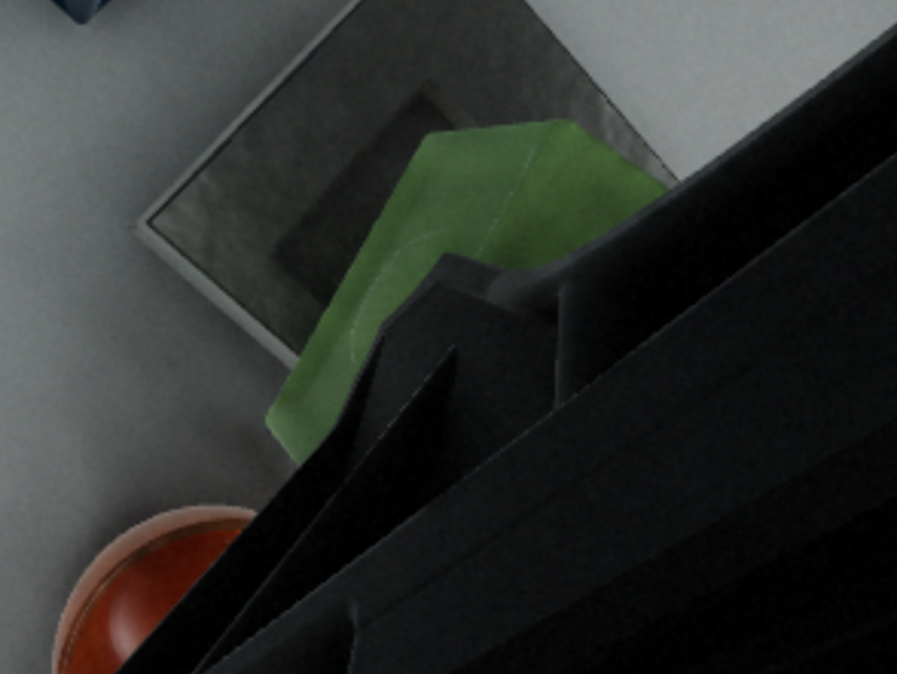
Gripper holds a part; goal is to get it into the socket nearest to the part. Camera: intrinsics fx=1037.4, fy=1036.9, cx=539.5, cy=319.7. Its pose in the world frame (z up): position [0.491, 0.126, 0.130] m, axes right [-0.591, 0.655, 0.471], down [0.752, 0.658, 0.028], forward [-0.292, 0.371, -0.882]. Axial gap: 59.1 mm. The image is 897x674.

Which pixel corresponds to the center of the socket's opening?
(438, 246)
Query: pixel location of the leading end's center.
(479, 348)
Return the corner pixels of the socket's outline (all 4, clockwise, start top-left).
(431, 72), (586, 240), (446, 417), (265, 254)
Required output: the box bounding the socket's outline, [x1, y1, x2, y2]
[265, 72, 586, 417]
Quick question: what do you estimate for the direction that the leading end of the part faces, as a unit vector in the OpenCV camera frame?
[-0.41, -0.13, 0.90]
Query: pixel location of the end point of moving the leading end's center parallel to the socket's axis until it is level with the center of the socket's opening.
(367, 334)
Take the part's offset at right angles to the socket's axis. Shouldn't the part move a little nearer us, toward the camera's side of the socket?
No
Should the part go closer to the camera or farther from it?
Farther
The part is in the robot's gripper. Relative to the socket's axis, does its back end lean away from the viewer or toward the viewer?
Toward
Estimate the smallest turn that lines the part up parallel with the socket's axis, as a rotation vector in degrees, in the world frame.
[1, -7, 0]
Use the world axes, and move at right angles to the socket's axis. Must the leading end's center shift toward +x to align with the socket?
No
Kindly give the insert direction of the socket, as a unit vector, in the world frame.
[0.00, 0.00, -1.00]
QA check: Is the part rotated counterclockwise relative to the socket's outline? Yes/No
Yes
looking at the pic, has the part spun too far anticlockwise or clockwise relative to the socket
anticlockwise
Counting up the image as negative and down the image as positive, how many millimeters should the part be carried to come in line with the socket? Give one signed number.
-19.9 mm
